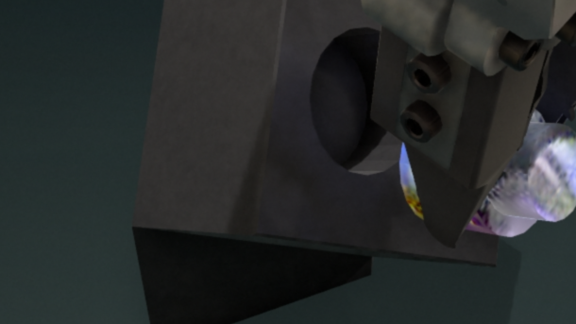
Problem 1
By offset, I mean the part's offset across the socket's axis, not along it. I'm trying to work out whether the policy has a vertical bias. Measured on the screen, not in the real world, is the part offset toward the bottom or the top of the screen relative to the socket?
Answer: Bottom
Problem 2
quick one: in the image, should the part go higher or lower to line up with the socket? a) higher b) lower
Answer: a
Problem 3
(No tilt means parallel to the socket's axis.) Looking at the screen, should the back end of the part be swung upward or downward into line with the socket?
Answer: upward
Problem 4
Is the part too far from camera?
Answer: No
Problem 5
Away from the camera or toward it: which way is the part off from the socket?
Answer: toward
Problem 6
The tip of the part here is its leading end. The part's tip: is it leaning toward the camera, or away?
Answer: toward
